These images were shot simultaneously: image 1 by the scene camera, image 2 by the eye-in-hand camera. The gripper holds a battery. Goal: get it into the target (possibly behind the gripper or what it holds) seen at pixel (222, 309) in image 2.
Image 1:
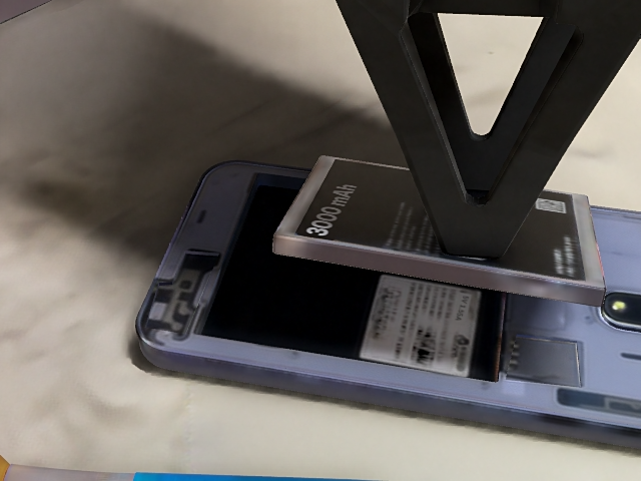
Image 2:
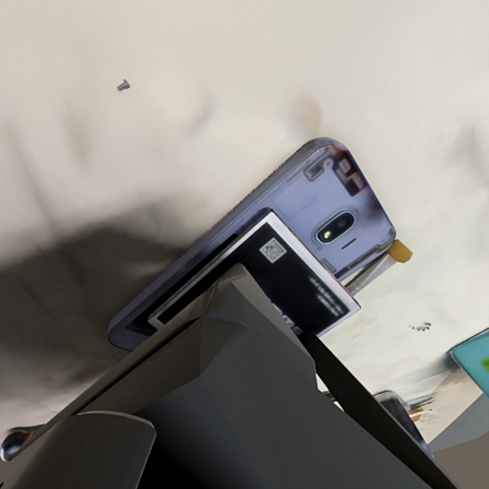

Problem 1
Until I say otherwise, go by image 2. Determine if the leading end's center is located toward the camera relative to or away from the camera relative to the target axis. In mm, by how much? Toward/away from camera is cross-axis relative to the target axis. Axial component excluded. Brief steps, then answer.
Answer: Image 2: leading end at [252, 308], target at [222, 309]
Image 1: leading end at [442, 230], target at [365, 266]
Let g be the gap along the axis, d the offset away from image 2's camera, and s the offset to the right in image 2
s ≈ 15.0 mm
In image 2 it looks 2.5 mm out along the axis: 0.78 g + 0.63 d - 0.04 s = 2.5
In image 1 it looks 10.2 mm out along the axis: 0.69 g - 0.53 d - 0.49 s = 10.2
Solving: g = 15.0 mm, d = -13.6 mm
Answer: toward, 13.6 mm

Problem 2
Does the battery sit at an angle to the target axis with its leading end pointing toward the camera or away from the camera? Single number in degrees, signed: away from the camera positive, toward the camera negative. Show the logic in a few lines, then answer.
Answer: If it were straight, the battery would be seen about 52° from end-on
It's seen about 34° from end-on
Its tail end leans 52 - 34 = 18° toward the camera, so its leading end points away from the camera
Answer: 18

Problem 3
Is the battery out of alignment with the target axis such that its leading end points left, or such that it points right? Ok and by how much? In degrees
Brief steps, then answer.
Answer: Leading end at [252, 308]
10 mm back along its center line: [252, 321]
If it were straight, that would be at [257, 326]
The difference has a component of 4.0 px left
At about 2.22 px/mm, that's 4.0 / 2.22 = 1.8 mm
Its tail end leans asin(1.8 / 10) = 10° that way, so its leading end points right
Answer: right, 10 deg

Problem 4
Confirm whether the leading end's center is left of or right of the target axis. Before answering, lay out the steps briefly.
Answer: Leading end at [252, 308], target at [222, 309]
Gap along the axis ≈ 15.1 mm
Pushed straight in, it lands at [245, 286]
Its miss has a component of 27.9 px right
Scale that way ≈ 1.86 px/mm
Offset = 27.9 / 1.86 = 15.0 mm
Answer: right
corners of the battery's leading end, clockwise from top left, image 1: [319, 170], [584, 210], [603, 308], [271, 253]
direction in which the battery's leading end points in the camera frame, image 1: [-0.09, 0.91, 0.41]
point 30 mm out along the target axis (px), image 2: [231, 359]
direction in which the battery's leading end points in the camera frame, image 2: [0.02, -0.34, 0.94]
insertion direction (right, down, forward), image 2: [-0.20, -0.59, 0.78]
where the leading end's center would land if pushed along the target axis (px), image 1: [437, 268]

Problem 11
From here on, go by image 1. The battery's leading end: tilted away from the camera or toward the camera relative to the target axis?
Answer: toward
